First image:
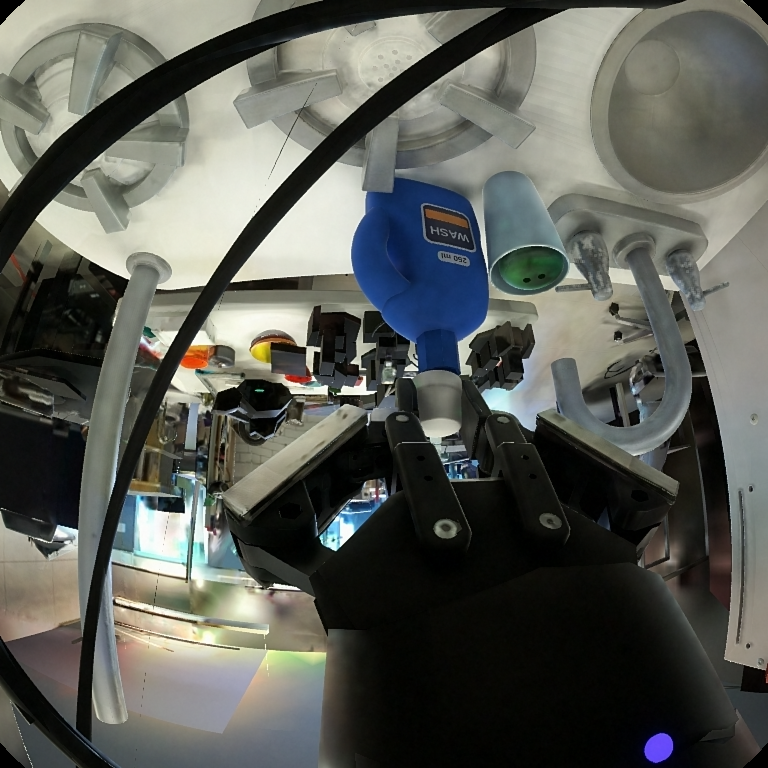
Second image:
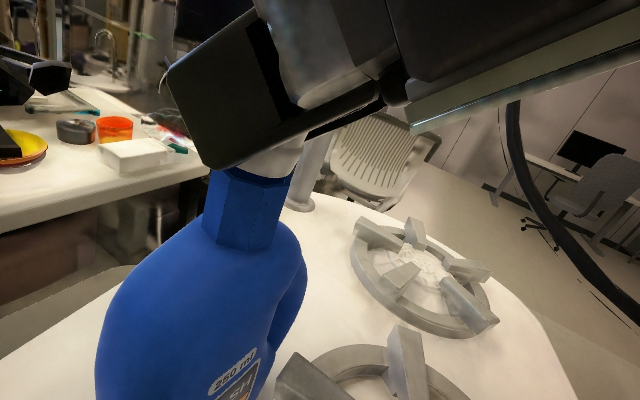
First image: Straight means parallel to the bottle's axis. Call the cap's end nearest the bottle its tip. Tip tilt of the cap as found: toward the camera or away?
As found, the tip is tilted 12.1° away from the camera.

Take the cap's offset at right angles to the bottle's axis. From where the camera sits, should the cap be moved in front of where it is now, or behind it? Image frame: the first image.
in front

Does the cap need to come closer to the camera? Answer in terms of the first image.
Yes.

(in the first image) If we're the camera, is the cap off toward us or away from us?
away from us

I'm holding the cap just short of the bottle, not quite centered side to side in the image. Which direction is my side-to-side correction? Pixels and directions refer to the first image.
Rightward.

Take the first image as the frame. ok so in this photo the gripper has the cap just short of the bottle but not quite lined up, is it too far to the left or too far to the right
too far to the left

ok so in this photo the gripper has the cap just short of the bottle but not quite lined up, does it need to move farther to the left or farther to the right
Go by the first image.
farther to the right
